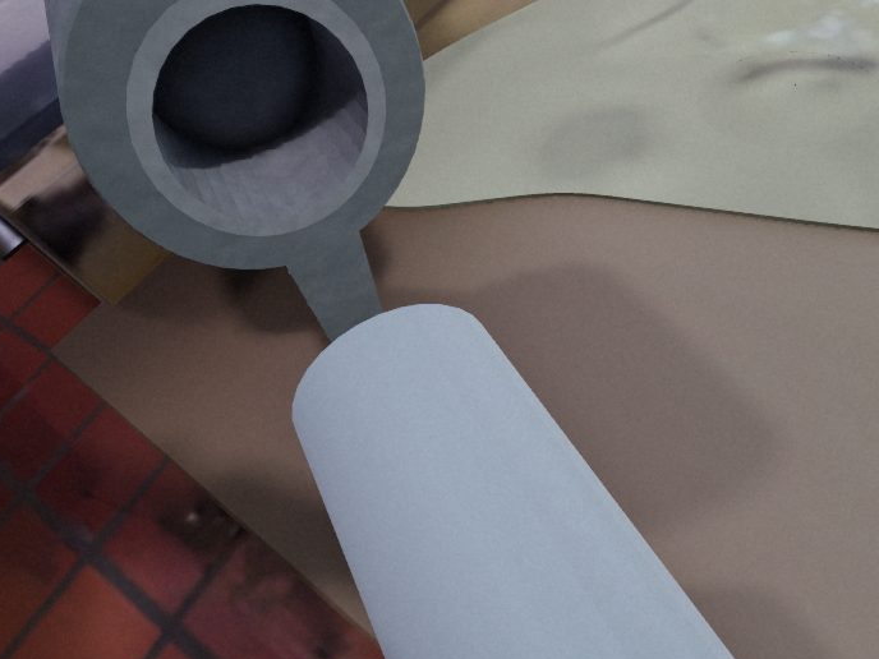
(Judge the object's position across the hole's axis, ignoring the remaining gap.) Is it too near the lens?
No
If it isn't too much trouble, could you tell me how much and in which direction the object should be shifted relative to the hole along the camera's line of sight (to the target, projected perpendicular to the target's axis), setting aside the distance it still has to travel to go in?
15.0 mm toward the camera
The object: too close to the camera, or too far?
Too far
